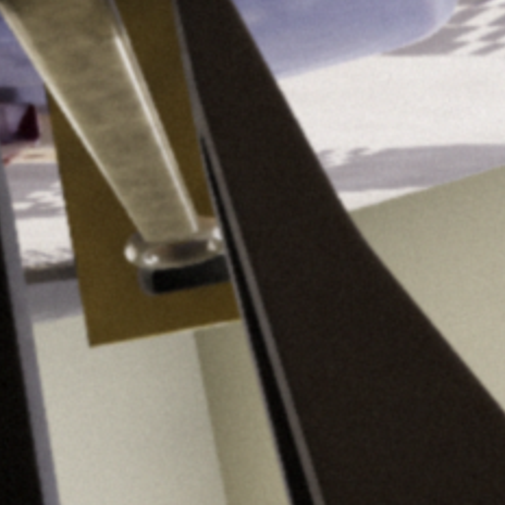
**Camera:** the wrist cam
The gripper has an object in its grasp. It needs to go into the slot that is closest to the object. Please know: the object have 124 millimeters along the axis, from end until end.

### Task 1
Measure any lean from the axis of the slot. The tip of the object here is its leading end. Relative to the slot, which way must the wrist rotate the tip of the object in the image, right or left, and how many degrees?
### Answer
Left, 4 degrees

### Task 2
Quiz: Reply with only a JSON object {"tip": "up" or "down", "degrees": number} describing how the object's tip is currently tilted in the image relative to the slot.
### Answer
{"tip": "down", "degrees": 11}

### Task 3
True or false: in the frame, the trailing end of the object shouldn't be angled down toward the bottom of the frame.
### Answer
False
